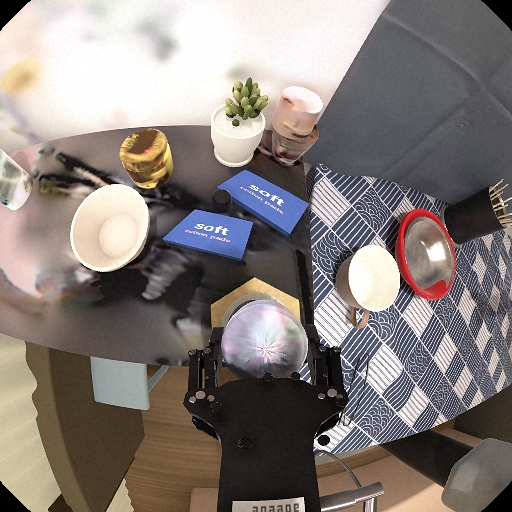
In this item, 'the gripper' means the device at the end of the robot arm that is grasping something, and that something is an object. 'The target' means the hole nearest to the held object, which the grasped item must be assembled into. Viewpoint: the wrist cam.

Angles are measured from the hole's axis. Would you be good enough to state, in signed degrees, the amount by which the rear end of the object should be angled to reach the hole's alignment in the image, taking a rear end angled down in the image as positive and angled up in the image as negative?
-7°

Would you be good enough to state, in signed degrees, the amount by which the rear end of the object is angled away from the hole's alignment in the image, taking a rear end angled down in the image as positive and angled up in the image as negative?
+7°

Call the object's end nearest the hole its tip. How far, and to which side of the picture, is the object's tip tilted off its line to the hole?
10° to the right

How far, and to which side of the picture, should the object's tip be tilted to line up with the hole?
10° to the left
